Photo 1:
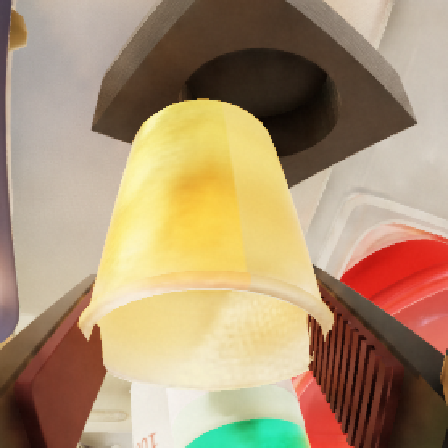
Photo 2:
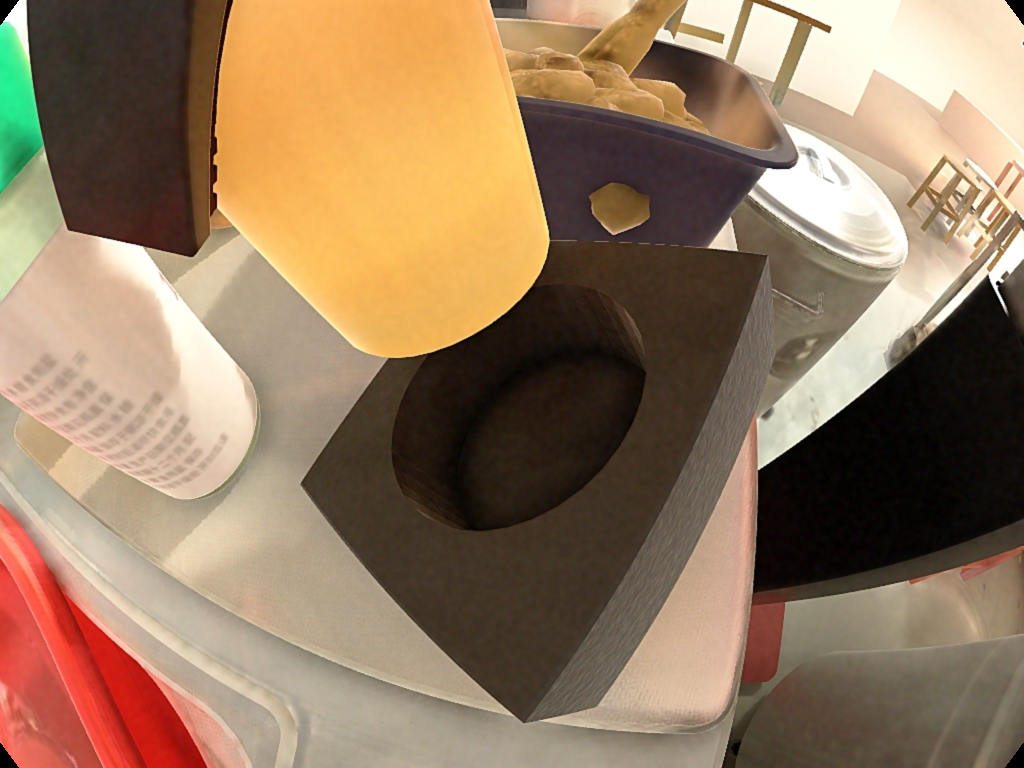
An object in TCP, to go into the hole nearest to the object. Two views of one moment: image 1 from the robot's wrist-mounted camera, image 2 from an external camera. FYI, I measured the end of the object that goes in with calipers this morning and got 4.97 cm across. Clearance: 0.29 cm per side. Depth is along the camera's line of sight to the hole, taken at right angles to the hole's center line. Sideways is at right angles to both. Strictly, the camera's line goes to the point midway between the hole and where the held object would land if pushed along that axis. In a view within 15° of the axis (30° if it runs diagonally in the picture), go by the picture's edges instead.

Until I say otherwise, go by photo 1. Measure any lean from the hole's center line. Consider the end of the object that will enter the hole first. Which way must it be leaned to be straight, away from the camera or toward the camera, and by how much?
Toward the camera, 10°
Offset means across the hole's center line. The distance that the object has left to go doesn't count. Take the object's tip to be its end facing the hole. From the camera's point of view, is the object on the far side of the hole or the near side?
The far side
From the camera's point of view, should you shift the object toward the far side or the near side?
The near side
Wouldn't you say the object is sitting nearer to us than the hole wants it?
No
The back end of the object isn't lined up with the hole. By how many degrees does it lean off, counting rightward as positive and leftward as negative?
+2°
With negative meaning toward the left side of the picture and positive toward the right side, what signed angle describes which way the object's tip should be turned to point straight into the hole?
+2°
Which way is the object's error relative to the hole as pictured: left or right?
Left
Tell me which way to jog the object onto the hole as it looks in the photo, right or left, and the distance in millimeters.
Right, 19.7 millimeters
